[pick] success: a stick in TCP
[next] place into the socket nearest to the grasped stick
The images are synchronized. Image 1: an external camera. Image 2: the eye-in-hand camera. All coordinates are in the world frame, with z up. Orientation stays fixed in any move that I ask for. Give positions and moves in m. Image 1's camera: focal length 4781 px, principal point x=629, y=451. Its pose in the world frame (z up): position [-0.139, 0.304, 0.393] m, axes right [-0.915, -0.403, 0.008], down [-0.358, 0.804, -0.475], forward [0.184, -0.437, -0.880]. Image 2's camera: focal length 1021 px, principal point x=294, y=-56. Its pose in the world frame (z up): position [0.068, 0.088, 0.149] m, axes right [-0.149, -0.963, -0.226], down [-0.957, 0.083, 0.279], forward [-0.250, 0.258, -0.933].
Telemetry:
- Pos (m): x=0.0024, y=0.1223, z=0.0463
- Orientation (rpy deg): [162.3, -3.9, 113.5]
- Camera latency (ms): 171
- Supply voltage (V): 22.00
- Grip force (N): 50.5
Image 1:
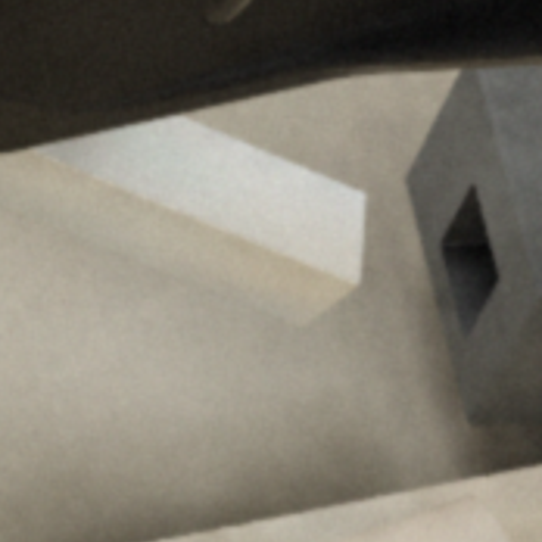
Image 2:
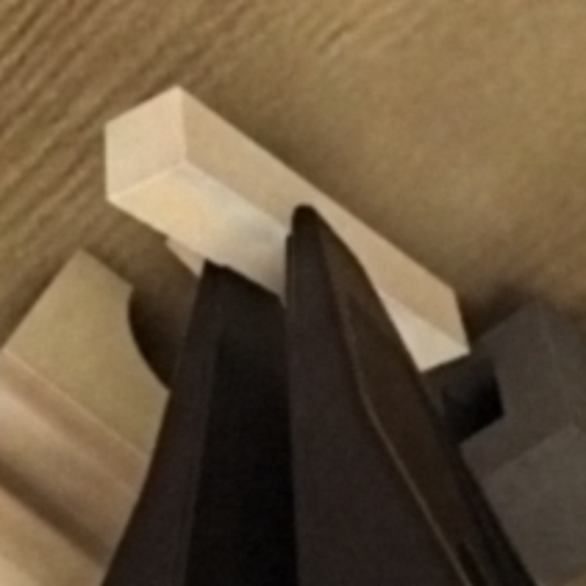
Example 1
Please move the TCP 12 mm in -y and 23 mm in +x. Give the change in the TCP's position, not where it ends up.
x=0.0230, y=-0.0120, z=0.0000
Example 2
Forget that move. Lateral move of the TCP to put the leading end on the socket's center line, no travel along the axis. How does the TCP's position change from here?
x=-0.0031, y=0.0016, z=0.0043
